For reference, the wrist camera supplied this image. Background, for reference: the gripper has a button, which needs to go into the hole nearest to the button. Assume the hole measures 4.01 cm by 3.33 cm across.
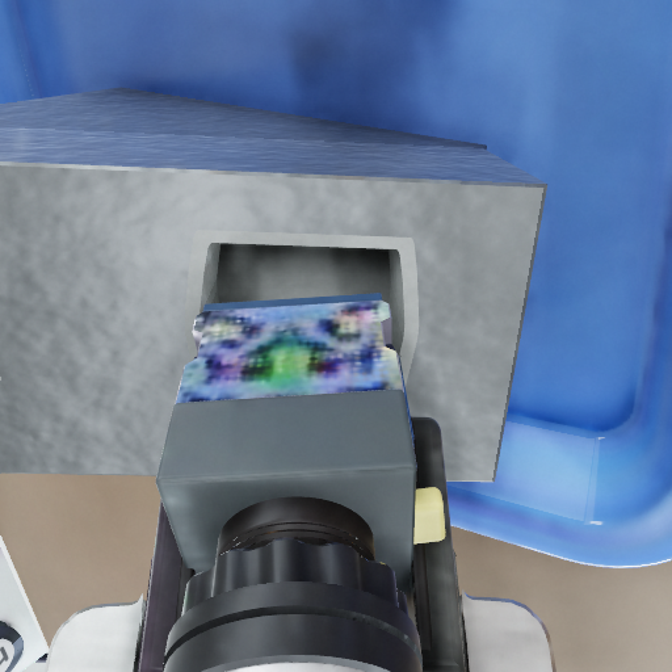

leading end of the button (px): (300, 360)
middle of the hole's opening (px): (302, 328)
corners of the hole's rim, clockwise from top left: (195, 242), (412, 249), (397, 404), (202, 400)
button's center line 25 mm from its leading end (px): (298, 467)
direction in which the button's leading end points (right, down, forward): [-0.03, -0.61, 0.79]
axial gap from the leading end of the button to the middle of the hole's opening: 11 mm
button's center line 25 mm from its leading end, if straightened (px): (296, 435)
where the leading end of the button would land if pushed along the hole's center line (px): (301, 337)
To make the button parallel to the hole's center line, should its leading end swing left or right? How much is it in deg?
1 degree right
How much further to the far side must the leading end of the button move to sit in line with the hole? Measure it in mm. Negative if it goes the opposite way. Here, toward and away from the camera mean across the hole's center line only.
-2
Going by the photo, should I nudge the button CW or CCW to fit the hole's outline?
Nudge it 6° CW.
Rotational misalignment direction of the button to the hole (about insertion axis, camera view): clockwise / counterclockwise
counterclockwise
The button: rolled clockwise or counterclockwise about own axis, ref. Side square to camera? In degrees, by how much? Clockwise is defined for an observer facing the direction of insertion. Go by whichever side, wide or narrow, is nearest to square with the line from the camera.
6 degrees counterclockwise
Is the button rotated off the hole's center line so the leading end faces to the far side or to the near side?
near side
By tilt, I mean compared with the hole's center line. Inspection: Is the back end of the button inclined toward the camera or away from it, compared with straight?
The back end is inclined 14° away from the camera.
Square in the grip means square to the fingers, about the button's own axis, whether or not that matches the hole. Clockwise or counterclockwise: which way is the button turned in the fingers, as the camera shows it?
counterclockwise
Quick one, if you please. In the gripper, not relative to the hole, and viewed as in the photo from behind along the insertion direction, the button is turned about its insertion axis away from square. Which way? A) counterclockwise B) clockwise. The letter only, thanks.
A
